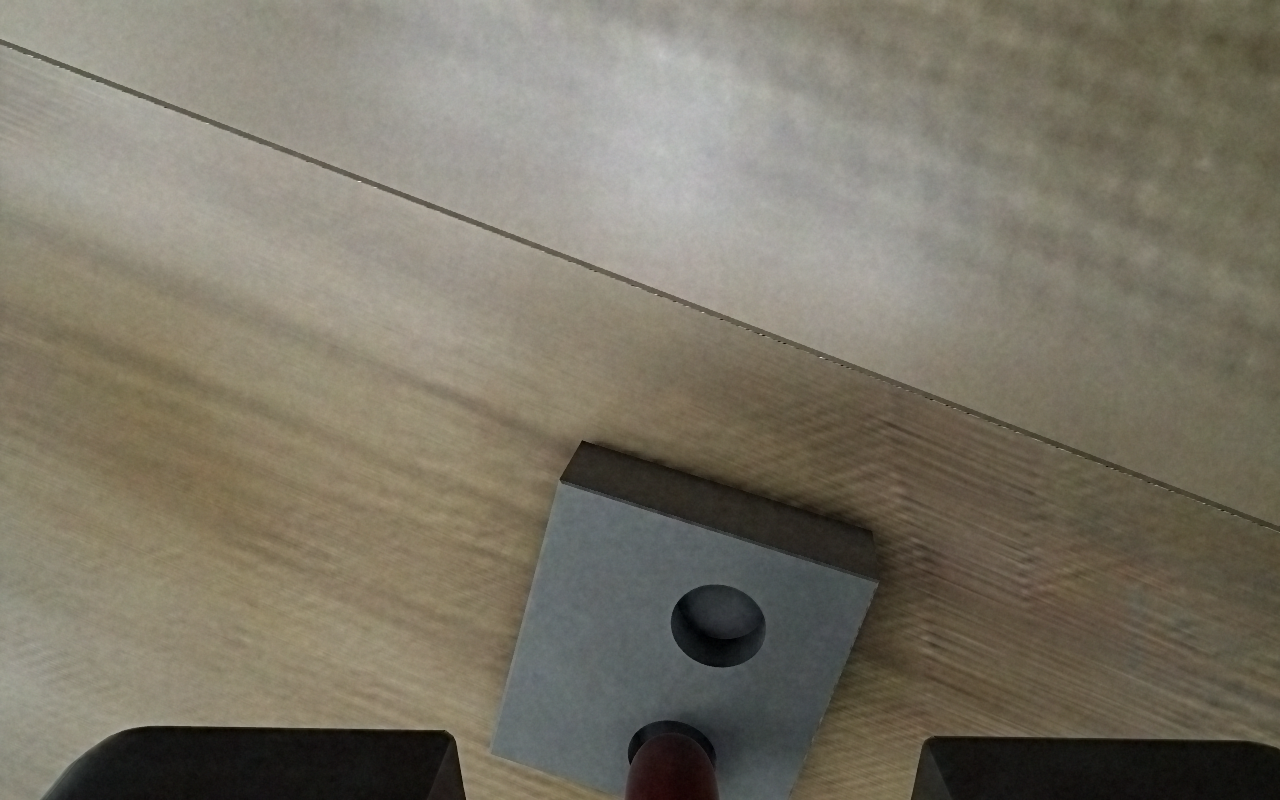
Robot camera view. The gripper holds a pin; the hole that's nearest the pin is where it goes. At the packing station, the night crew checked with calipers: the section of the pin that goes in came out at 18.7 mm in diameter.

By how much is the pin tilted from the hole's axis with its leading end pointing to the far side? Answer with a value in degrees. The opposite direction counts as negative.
18
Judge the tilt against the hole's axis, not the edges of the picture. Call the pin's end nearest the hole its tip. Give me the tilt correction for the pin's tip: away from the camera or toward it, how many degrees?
Toward the camera, 18°
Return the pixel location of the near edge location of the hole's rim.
(678, 721)
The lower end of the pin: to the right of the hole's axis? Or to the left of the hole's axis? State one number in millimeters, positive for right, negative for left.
0.3
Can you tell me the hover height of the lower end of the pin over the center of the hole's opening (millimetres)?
4.1 mm
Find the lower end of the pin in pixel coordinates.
(671, 769)
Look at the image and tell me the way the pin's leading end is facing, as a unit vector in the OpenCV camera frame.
[0.02, -0.05, 1.00]
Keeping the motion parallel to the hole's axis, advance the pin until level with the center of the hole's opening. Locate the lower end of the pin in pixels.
(673, 756)
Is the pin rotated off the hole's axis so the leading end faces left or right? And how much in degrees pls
left, 5 deg
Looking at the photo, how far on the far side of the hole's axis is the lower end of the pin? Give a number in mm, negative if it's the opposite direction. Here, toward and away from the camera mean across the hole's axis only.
-0.5
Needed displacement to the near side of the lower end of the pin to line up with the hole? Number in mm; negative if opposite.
-0.5
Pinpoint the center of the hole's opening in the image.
(671, 758)
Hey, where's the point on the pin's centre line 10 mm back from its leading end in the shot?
(671, 790)
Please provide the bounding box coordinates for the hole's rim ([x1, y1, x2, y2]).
[627, 720, 716, 794]
